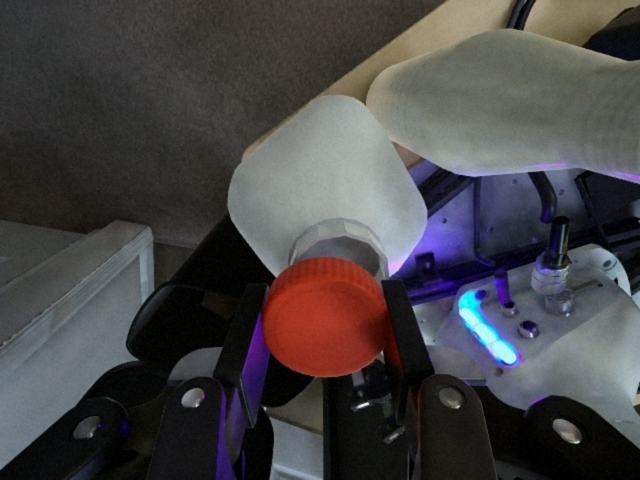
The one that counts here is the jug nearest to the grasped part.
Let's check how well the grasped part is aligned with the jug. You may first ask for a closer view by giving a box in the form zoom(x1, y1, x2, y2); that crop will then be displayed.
zoom(220, 220, 410, 410)
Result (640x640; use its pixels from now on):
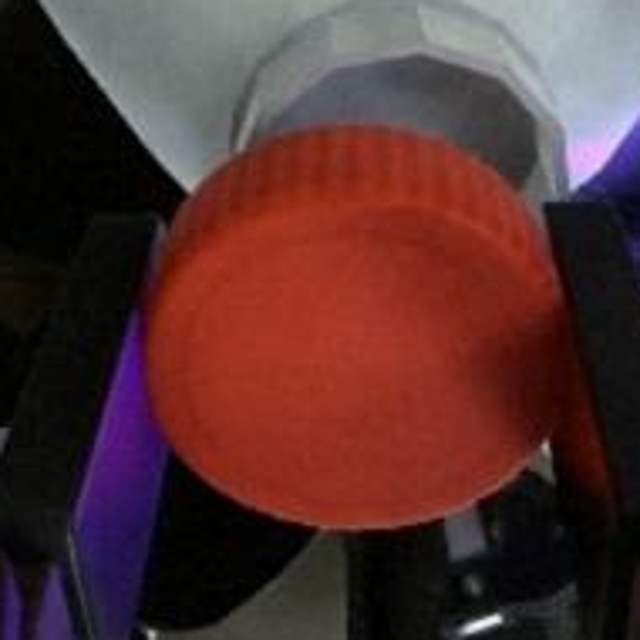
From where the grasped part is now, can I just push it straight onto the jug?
No. Tilt the grasped part's back end 3° right, pivoting on its leading end. Shift the grasped part 5.9 mm right and 8.4 mm toward the camera. Then push it straight on.
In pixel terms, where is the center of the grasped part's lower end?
[354, 290]
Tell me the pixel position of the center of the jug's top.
[404, 196]
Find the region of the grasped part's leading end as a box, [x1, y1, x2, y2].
[160, 117, 551, 437]
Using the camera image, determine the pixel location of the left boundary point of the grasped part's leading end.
[162, 303]
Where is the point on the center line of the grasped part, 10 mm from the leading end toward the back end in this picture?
[353, 356]
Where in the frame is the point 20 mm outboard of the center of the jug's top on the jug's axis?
[424, 328]
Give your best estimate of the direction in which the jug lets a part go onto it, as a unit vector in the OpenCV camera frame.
[-0.02, -0.43, 0.90]
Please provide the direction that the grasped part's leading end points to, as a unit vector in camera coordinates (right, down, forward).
[0.03, -0.41, 0.91]
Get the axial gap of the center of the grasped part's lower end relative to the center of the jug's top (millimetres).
3.3 mm
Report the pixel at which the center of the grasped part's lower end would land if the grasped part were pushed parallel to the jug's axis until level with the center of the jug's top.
[353, 270]
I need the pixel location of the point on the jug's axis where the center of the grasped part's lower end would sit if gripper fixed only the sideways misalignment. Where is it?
[407, 215]
